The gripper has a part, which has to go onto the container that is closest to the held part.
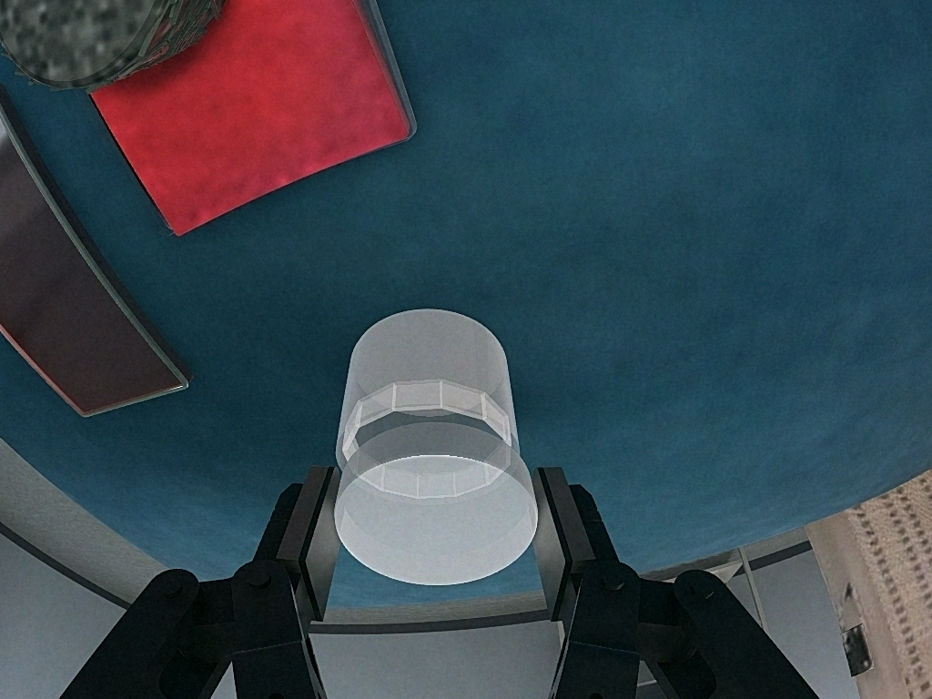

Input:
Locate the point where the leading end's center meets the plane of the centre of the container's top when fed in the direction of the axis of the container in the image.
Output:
[435, 471]
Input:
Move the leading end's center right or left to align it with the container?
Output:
left
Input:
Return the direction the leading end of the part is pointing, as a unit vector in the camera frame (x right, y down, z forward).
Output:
[-0.05, -0.47, 0.88]
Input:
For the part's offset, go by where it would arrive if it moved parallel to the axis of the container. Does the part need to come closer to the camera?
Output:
Yes.
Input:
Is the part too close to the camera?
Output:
No.
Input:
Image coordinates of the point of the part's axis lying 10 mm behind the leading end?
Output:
[436, 524]
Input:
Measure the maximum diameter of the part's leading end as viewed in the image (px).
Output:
191 px
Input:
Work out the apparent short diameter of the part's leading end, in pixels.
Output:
133 px
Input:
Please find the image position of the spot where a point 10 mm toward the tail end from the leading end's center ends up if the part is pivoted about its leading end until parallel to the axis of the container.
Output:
[436, 530]
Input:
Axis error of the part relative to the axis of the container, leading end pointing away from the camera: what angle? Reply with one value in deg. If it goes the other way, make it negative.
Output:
16
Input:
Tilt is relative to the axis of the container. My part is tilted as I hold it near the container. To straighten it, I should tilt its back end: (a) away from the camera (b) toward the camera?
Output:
a
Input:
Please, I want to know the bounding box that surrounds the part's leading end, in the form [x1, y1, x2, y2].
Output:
[340, 422, 531, 555]
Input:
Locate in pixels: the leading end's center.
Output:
[436, 498]
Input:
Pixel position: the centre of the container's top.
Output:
[427, 458]
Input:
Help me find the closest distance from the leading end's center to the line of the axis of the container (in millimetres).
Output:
7.4 mm
